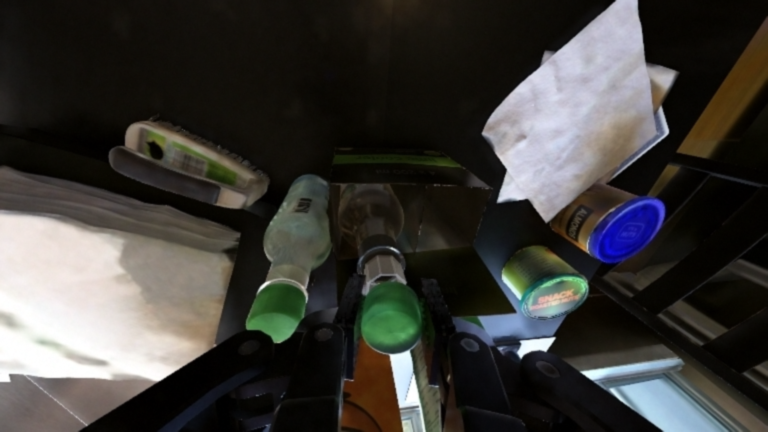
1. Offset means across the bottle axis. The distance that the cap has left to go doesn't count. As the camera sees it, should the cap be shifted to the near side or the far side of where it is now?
the near side
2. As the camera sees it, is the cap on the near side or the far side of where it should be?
the far side
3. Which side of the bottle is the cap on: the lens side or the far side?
the far side
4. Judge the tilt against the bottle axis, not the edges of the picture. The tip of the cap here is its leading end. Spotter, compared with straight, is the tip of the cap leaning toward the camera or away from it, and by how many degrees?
Away from the camera, 13°
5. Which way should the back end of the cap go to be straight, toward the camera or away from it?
Away from the camera, by 13°.
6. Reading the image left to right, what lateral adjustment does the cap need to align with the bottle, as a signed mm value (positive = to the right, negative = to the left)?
-1 mm
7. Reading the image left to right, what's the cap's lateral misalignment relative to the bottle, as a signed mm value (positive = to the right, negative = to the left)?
+1 mm
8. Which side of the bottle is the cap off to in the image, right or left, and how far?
Right, 1 mm
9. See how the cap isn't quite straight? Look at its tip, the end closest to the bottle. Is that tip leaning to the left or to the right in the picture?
Right
